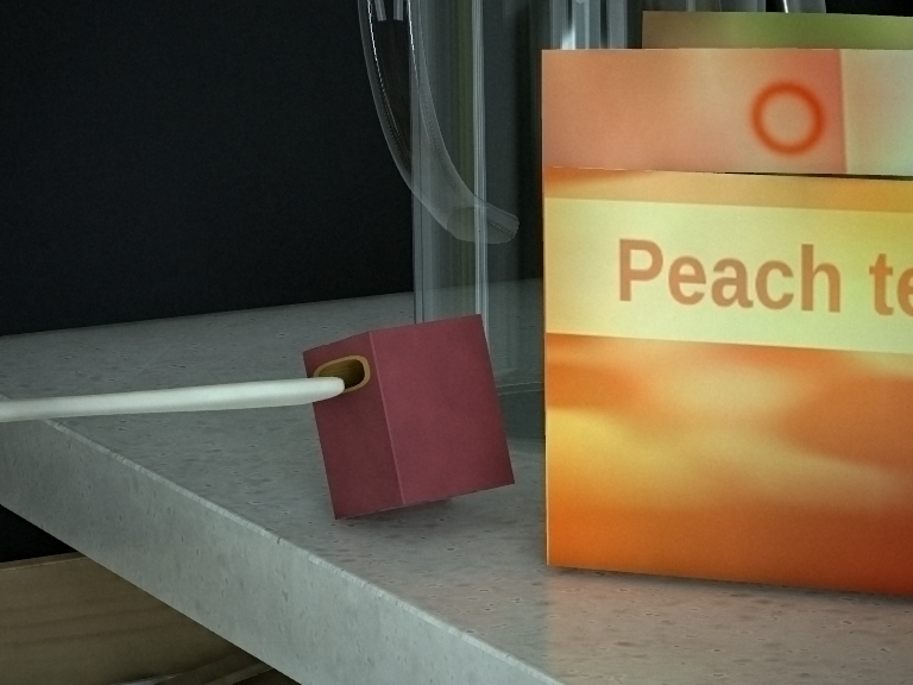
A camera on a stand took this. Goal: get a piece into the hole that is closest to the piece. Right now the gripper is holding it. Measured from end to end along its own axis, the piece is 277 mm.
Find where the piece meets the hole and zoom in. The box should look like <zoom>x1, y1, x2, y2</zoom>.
<zoom>100, 250, 430, 580</zoom>
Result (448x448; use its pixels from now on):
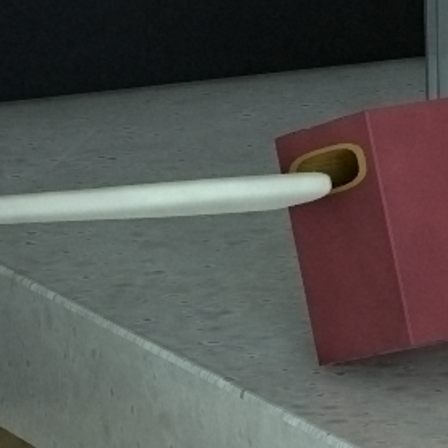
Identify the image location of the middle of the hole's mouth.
[327, 171]
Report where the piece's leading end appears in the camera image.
[300, 190]
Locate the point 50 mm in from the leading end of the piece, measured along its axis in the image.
[123, 202]
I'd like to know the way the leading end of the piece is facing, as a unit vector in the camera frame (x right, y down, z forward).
[0.66, -0.04, 0.75]
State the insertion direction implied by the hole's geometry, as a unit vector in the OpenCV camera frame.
[0.81, -0.13, 0.57]
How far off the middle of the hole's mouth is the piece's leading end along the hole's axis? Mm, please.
7.4 mm
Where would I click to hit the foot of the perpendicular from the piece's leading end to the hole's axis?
[297, 175]
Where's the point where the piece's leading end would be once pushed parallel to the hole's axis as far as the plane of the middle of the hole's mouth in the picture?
[330, 185]
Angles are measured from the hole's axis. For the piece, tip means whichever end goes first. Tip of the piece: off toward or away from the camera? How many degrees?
Away, 14°
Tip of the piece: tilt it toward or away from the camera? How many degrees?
Toward, 14°
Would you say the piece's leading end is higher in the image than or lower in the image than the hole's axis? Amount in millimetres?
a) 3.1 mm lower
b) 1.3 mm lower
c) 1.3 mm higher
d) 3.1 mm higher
a
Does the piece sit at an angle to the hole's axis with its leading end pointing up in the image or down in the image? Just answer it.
down
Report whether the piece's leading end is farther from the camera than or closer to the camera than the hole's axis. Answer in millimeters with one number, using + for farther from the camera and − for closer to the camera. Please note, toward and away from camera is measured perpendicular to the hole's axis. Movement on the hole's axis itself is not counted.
-0.3
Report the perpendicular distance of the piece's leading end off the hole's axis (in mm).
3.1 mm
